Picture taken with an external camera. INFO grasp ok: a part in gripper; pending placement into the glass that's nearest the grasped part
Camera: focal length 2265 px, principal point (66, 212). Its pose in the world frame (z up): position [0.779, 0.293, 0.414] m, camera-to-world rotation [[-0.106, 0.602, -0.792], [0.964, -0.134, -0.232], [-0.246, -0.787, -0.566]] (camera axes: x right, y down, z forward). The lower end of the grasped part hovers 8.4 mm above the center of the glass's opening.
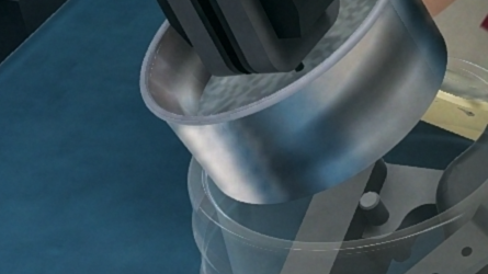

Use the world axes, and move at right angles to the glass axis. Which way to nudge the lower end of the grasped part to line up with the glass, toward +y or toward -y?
+y
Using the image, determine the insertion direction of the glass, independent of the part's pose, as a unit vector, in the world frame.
[0.00, 0.00, -1.00]
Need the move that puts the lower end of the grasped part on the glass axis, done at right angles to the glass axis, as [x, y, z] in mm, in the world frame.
[1.1, 3.7, 0.0]
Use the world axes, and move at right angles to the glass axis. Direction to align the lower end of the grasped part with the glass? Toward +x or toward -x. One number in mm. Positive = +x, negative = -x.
1.1
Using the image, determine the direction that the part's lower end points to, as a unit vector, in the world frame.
[-0.04, 0.31, -0.95]
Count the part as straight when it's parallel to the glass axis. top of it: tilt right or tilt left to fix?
right
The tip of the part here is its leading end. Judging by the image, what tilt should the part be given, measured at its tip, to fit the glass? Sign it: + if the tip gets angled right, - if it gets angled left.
-18°
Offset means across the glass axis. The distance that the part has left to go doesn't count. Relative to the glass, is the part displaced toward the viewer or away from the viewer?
Away from the viewer
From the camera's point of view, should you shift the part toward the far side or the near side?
The near side
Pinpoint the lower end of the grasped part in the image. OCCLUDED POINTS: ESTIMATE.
(326, 107)
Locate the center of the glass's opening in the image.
(355, 145)
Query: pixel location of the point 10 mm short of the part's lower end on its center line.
(298, 66)
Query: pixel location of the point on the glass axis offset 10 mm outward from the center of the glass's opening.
(345, 99)
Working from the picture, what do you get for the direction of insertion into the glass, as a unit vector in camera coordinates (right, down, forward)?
[0.25, 0.79, 0.57]
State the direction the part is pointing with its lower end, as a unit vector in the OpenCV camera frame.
[0.54, 0.68, 0.49]
